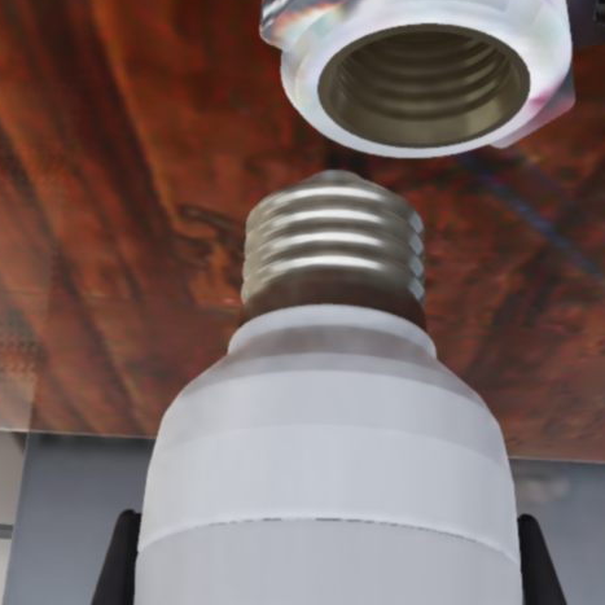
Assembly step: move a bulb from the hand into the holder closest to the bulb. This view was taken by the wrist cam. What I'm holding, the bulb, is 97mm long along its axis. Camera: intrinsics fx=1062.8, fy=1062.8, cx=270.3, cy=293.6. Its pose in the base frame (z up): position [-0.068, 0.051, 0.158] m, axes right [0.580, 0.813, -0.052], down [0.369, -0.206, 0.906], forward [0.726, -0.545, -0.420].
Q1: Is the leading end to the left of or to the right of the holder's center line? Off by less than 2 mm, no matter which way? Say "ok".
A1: left

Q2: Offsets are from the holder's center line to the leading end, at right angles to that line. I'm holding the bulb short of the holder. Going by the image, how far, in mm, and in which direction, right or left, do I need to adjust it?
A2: 13.1 mm, right

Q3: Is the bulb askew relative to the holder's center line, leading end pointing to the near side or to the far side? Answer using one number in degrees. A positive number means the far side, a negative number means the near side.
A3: 3

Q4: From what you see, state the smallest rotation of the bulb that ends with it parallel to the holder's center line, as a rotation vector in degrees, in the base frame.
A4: [2, 2, 0]

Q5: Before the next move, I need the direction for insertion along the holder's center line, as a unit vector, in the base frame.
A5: [0.00, 0.00, -1.00]

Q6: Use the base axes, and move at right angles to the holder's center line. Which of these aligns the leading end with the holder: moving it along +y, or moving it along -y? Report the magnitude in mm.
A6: +y, 11.1 mm

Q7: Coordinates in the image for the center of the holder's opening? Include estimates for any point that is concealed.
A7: x=422, y=91

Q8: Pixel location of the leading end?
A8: x=335, y=186

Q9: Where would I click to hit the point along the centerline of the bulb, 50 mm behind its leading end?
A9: x=328, y=511

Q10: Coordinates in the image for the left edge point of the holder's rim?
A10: x=328, y=92

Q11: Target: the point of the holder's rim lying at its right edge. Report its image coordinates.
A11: x=518, y=90

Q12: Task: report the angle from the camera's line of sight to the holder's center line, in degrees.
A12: 54°

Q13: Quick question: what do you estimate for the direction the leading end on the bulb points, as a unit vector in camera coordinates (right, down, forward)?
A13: [0.05, -0.88, 0.47]

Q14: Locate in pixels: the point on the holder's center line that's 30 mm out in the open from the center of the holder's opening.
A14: x=424, y=262

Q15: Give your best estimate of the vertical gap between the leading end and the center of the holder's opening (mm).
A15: 17.6 mm

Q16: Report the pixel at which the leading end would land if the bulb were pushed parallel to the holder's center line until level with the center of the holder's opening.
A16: x=338, y=90

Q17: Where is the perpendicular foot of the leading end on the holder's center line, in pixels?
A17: x=423, y=188
